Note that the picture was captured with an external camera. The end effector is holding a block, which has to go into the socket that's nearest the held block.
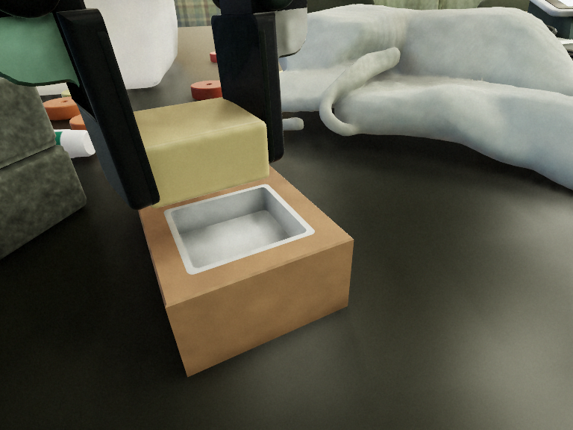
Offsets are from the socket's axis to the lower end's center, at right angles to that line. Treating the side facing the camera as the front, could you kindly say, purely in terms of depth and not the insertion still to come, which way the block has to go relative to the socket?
Toward the front
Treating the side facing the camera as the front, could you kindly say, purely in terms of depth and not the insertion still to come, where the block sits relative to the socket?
Behind it
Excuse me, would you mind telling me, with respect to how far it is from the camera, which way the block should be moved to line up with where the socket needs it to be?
Nearer the camera
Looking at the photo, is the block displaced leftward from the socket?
Yes
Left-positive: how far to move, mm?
-8.2 mm
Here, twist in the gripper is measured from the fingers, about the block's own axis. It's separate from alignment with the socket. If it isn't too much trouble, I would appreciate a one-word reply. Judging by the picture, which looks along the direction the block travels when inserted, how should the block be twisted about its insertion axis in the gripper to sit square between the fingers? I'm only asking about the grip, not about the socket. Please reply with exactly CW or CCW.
CCW
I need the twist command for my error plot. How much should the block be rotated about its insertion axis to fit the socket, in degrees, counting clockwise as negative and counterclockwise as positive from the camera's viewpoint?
-1.7°
